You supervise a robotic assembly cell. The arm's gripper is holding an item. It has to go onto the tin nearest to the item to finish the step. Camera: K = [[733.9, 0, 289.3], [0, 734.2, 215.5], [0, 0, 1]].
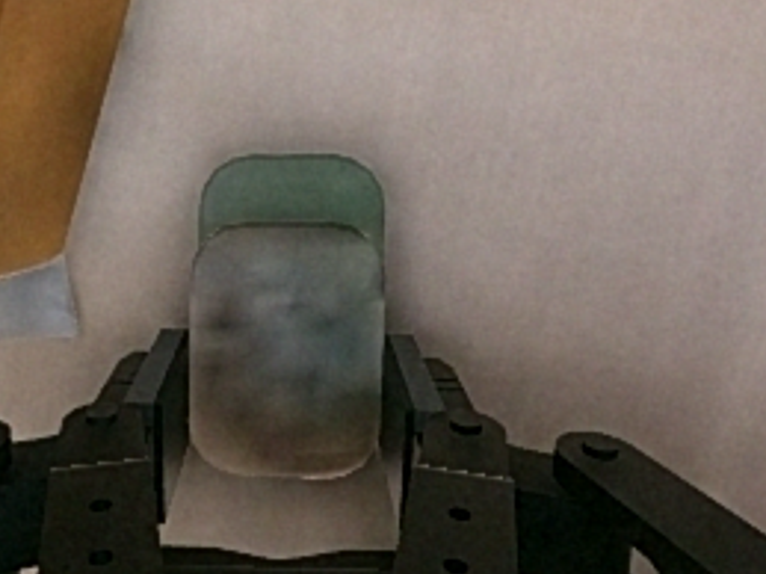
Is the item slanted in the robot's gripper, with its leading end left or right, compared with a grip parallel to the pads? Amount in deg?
Unclear from this view: probably between 5° left and 31° right. A closer look or another angle would help.
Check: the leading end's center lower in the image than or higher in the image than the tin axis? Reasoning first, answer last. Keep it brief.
Leading end at (285, 347), tin at (289, 281)
Gap along the axis ≈ 5.4 mm
Pushed straight on, it lands at (286, 339)
Its miss has a component of 58.8 px down in the image
Scale that way ≈ 4.61 px/mm
Offset = 58.8 / 4.61 = 12.8 mm
So: lower
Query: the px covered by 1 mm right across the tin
4.8
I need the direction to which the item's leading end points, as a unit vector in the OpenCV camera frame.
[0.01, -0.13, 0.99]
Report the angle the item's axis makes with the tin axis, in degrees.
1°
